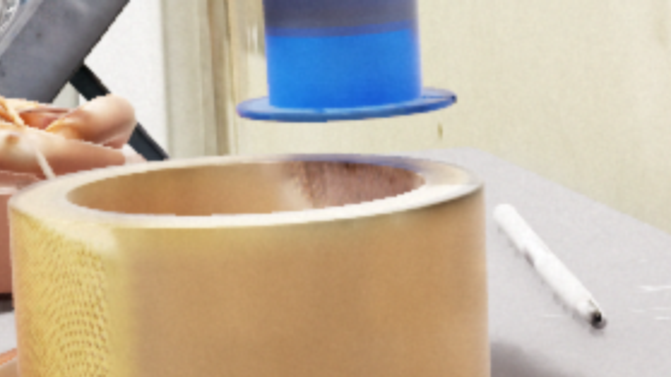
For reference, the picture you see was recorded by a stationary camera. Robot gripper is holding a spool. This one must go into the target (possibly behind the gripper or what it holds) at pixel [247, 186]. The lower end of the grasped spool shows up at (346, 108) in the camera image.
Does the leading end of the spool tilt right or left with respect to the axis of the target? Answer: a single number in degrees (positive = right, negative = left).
1
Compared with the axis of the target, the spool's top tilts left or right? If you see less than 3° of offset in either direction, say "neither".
neither
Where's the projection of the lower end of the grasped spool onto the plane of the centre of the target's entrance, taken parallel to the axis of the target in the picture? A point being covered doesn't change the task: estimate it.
(348, 160)
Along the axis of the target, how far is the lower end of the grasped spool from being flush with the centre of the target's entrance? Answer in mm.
12.0 mm
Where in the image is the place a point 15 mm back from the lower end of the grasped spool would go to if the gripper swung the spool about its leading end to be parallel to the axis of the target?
(344, 42)
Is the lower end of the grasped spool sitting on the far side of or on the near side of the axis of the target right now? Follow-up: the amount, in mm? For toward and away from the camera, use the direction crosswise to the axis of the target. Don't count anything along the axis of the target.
Can't tell exactly from this view: somewhere between 31.0 mm to the far side and 46.0 mm to the far side. A closer look or another angle would help.
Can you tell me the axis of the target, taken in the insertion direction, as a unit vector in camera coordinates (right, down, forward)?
[0.05, 0.97, 0.22]
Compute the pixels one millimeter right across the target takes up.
4.6
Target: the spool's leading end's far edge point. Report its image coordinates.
(344, 95)
